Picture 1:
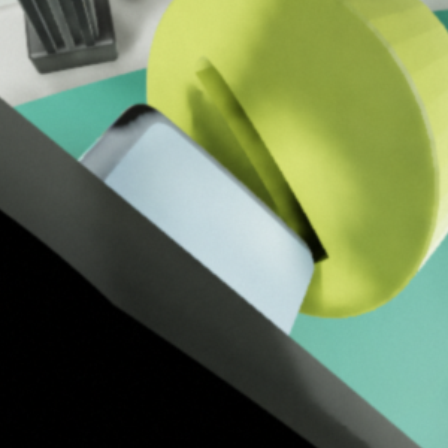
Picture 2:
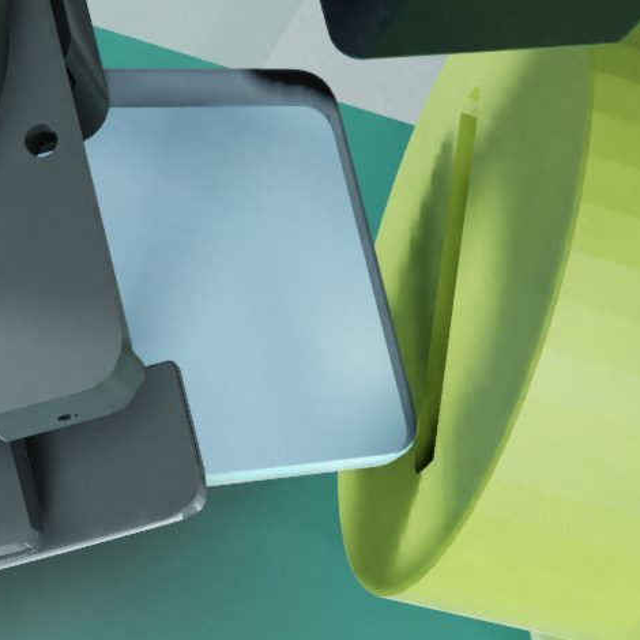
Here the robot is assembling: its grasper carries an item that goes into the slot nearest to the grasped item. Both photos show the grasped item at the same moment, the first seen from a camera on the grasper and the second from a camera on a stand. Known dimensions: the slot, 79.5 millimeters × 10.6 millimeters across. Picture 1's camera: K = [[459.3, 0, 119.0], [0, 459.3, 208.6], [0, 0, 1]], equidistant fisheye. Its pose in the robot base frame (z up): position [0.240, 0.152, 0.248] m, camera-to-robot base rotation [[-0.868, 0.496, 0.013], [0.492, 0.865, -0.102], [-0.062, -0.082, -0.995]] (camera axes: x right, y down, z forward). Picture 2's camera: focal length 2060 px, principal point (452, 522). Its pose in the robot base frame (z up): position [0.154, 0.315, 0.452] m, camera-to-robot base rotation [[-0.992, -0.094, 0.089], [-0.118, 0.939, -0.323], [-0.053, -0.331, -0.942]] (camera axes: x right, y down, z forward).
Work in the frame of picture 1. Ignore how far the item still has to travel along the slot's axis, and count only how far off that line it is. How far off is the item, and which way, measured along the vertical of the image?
1.3 mm toward the bottom
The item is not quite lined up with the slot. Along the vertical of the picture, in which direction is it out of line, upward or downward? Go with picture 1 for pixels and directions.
Downward
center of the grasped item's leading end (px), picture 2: (372, 262)
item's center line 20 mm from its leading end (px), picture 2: (277, 267)
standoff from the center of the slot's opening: 14.8 mm
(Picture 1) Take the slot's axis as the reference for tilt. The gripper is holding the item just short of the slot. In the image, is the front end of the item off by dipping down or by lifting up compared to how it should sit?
up
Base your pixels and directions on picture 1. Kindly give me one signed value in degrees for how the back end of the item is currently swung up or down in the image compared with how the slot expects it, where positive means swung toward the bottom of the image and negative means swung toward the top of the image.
+22°
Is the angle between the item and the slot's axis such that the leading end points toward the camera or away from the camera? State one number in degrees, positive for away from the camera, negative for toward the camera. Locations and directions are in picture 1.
10
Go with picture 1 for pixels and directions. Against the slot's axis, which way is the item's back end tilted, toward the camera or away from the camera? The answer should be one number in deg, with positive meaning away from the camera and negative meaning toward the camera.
-10
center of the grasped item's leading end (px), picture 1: (230, 179)
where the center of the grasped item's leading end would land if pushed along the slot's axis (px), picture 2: (445, 282)
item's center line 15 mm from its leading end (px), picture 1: (211, 212)
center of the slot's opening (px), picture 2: (448, 274)
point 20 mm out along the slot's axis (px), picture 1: (218, 181)
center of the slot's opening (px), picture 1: (260, 158)
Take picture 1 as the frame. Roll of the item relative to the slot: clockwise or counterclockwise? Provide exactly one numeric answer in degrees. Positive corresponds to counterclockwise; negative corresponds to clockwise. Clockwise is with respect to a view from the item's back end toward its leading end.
1
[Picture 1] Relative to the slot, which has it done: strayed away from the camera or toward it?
away
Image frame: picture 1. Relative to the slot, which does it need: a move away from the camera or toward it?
toward
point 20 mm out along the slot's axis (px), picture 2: (348, 246)
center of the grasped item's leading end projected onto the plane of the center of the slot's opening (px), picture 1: (260, 162)
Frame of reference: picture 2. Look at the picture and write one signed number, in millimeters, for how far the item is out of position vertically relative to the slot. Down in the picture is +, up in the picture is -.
+1.7 mm
